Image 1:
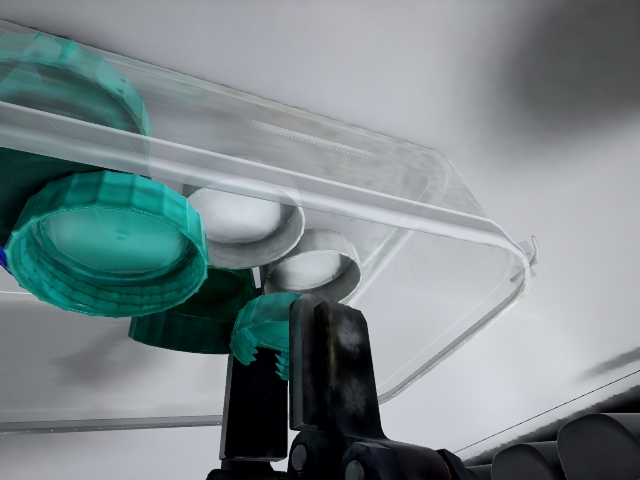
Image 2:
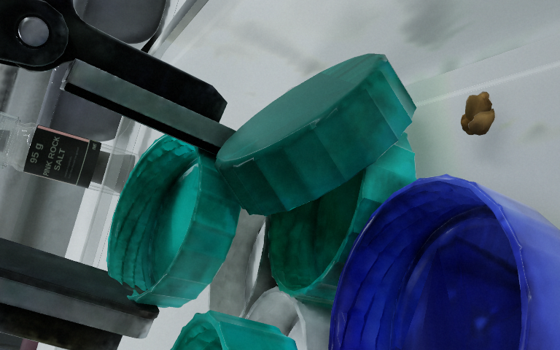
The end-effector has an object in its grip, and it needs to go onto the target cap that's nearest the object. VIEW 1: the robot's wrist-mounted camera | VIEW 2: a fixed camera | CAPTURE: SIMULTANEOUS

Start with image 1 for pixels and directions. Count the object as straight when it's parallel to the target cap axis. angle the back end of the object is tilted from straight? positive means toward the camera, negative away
+4.9°

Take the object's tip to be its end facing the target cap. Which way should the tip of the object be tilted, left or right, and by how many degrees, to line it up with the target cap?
Left, 15.5 degrees

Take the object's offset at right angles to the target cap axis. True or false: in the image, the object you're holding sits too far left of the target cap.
True
